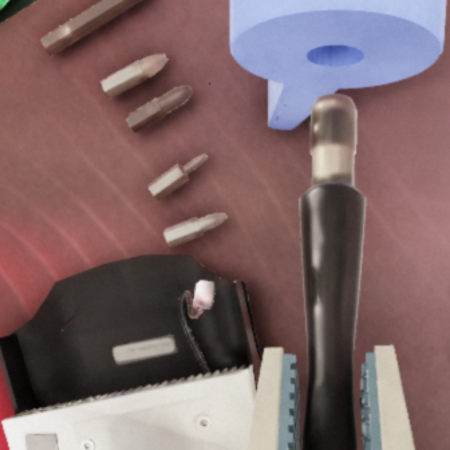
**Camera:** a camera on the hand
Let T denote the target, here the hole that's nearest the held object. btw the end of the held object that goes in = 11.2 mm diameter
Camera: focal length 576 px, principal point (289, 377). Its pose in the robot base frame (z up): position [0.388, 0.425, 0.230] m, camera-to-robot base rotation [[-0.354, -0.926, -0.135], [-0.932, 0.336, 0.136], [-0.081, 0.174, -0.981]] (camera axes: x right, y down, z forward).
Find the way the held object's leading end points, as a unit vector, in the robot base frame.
[0.92, -0.36, -0.17]
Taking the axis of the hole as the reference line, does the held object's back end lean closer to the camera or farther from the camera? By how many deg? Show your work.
If it were straight, the held object would be seen about 75° from end-on
It's seen about 65° from end-on
Its back end leans 75 - 65 = 10° closer to the camera, so its leading end points farther from the camera
Answer: Closer, 10 deg
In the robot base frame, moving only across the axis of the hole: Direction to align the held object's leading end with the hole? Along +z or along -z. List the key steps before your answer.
Move right ≈ -0.1 mm, along [-0.37, -0.93, -0.01]
Move farther from the camera ≈ 3.9 mm, along [0.01, 0.01, -1.00]
z: -0.1 × -0.01 + 3.9 × -1.0 = -3.9 mm
Answer: -z
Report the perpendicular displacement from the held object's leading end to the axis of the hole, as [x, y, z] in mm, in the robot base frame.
[0.0, 0.1, -3.9]
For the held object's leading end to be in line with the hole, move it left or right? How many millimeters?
Left, 0.1 mm
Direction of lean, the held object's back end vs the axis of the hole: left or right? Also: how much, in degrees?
Right, 1 deg
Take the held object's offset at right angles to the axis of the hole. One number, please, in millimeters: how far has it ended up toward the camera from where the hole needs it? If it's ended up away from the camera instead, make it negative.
+3.9 mm
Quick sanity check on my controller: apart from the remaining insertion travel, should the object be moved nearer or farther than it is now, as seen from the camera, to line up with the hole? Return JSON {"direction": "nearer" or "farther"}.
{"direction": "farther"}
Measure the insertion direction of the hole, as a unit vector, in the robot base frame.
[0.93, -0.37, 0.00]
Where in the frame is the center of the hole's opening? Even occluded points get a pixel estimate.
(335, 56)
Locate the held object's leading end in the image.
(333, 102)
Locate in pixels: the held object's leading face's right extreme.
(355, 102)
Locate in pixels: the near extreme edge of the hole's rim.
(335, 44)
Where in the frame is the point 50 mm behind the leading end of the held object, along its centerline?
(329, 308)
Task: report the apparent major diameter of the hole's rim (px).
58 px
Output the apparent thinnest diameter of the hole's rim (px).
22 px
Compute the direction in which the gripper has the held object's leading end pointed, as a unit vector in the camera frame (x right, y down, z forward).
[0.02, -1.00, -0.01]
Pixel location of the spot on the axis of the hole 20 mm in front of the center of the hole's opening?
(332, 142)
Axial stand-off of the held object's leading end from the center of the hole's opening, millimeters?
11.7 mm
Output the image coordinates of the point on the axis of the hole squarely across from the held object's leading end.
(333, 107)
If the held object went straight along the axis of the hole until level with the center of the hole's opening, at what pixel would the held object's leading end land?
(335, 50)
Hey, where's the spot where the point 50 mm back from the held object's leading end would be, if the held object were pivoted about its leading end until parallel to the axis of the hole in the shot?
(327, 309)
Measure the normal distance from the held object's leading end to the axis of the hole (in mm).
3.9 mm
